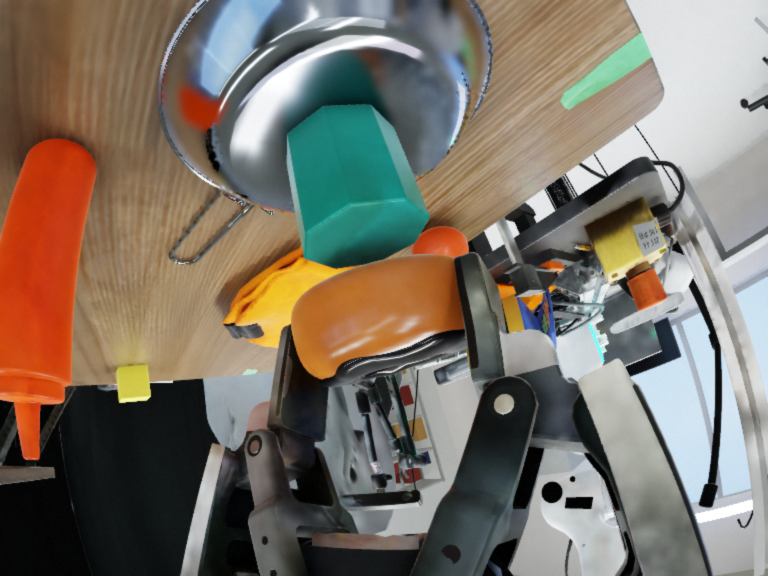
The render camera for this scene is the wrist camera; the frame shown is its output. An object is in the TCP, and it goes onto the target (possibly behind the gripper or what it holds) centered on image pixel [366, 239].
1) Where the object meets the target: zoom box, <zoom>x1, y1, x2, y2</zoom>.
<zoom>280, 180, 560, 460</zoom>
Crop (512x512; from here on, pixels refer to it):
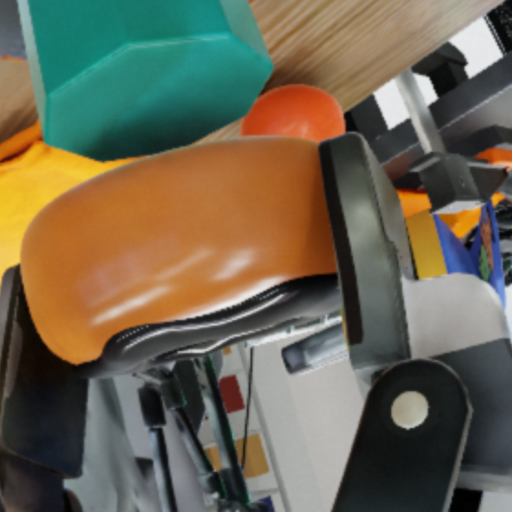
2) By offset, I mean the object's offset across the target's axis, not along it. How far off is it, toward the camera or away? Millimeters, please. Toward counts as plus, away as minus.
-14.8 mm
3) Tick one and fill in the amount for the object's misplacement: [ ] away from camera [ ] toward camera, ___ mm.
Away from camera, 14.8 mm
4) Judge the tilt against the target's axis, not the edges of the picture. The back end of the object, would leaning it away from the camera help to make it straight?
No
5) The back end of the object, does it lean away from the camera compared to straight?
Yes
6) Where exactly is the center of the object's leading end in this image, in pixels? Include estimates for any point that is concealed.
(177, 192)
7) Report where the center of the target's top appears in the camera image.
(157, 108)
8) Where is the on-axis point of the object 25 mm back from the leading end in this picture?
(212, 328)
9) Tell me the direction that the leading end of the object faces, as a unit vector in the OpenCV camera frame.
[-0.24, -0.94, 0.25]
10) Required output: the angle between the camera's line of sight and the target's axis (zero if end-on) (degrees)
63°
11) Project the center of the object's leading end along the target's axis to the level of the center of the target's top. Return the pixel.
(163, 144)
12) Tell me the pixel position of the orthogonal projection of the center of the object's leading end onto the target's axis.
(172, 160)
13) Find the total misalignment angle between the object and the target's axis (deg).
5°
